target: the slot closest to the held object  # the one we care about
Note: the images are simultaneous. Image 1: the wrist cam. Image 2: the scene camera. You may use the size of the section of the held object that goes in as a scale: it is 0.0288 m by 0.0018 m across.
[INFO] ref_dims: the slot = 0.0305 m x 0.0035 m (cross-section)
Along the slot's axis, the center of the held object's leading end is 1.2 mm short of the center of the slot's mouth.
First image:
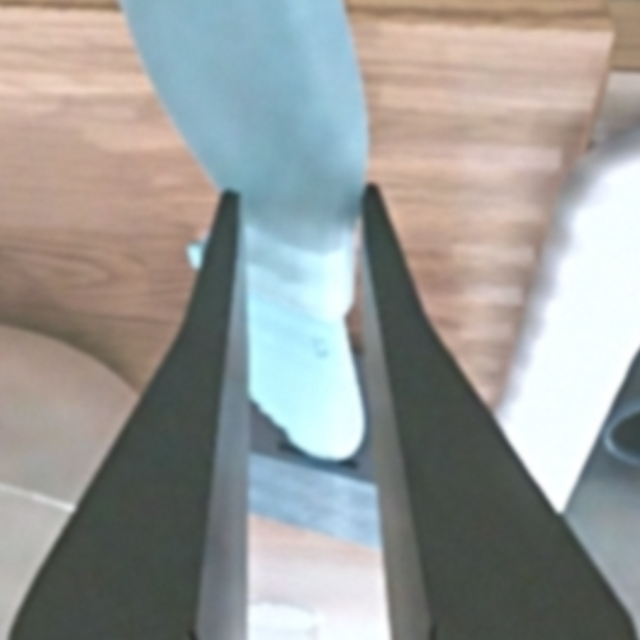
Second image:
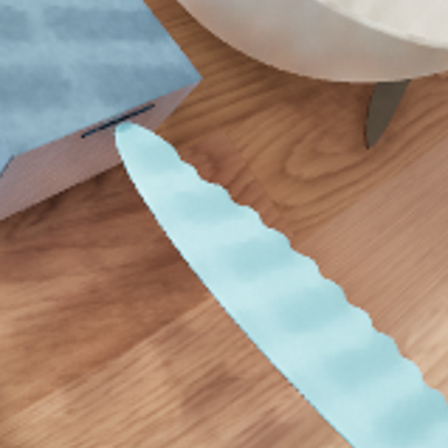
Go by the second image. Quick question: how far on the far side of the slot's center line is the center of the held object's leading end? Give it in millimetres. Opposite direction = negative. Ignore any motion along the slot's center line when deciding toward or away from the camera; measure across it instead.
0.0
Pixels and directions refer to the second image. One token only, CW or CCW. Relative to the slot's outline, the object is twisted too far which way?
CW
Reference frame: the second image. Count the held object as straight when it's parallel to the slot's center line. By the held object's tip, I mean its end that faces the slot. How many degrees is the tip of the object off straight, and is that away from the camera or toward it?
14°, away from the camera
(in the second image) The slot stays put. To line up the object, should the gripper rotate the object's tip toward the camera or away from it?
Rotate the tip 14° toward the camera.
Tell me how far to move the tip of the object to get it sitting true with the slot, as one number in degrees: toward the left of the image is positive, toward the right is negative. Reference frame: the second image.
-4°
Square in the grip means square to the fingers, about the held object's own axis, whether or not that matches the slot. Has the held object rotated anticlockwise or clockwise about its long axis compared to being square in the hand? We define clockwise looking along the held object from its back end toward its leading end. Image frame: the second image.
clockwise
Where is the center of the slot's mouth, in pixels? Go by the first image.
(316, 455)
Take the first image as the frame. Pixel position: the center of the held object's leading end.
(317, 453)
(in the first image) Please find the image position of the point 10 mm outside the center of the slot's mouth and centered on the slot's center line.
(314, 442)
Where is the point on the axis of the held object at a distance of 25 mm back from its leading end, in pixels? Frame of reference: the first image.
(314, 437)
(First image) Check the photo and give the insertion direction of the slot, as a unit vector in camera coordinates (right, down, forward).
[0.10, 0.63, 0.77]
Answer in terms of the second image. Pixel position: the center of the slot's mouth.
(120, 119)
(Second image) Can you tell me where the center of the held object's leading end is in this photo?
(122, 123)
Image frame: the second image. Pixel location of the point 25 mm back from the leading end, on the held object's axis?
(176, 186)
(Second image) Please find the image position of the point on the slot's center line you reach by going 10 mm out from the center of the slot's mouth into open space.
(140, 148)
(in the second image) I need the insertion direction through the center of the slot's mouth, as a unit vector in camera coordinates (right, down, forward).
[-0.58, -0.78, 0.23]
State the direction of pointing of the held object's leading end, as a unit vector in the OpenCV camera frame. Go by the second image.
[-0.60, -0.66, 0.45]
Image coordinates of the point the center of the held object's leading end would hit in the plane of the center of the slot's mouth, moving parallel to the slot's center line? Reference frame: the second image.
(119, 120)
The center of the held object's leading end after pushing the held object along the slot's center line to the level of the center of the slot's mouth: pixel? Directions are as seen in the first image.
(317, 455)
